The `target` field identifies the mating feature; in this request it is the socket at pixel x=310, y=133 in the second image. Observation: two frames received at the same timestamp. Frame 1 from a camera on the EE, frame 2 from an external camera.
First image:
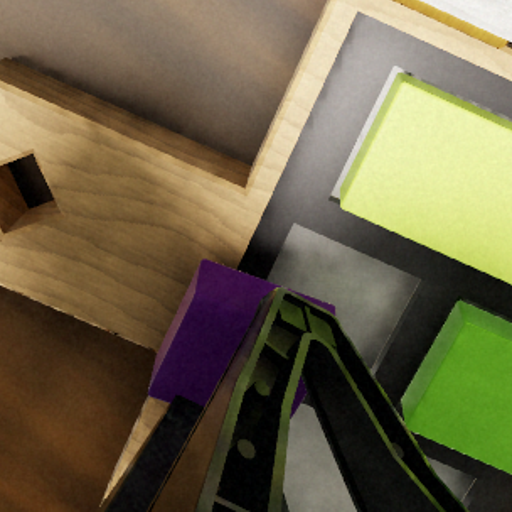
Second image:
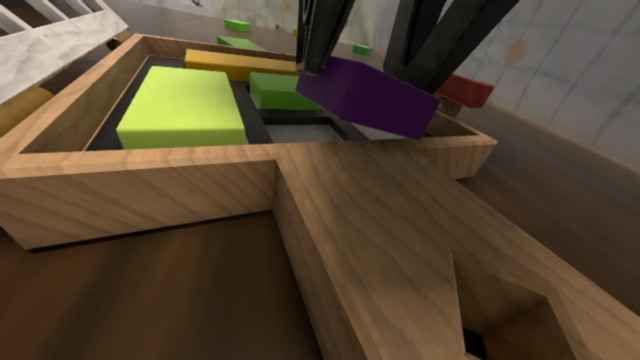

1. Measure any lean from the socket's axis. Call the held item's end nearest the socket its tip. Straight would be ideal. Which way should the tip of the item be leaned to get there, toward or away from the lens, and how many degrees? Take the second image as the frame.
Away from the lens, 12.2°

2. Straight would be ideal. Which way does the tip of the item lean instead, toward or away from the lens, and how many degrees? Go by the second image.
Toward the lens, 12.2°

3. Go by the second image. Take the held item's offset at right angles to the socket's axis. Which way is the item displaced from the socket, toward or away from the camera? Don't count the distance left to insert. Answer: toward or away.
toward

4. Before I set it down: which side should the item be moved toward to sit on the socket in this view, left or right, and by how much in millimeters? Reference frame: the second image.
Left, 12.2 millimeters

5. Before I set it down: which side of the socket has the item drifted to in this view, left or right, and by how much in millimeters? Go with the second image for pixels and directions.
Right, 12.2 millimeters

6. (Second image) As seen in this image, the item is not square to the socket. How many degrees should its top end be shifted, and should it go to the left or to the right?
7.4 degrees, to the left
